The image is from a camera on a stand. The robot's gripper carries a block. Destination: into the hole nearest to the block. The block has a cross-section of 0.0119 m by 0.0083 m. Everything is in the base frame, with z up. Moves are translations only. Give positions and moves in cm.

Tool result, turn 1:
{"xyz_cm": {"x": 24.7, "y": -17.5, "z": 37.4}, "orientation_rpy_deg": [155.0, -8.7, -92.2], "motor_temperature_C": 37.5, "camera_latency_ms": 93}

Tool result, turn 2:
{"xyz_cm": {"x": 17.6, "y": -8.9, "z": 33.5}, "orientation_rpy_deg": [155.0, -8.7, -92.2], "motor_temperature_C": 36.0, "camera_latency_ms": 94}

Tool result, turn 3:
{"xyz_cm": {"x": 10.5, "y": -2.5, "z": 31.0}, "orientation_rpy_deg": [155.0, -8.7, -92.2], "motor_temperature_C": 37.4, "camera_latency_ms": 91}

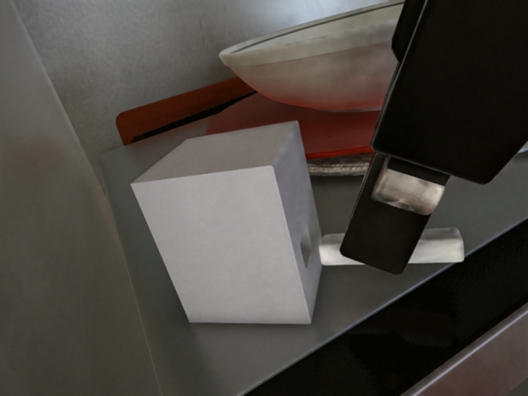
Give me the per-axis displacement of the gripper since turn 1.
{"x": -14.2, "y": 15.0, "z": -6.4}
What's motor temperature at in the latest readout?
37.4 C
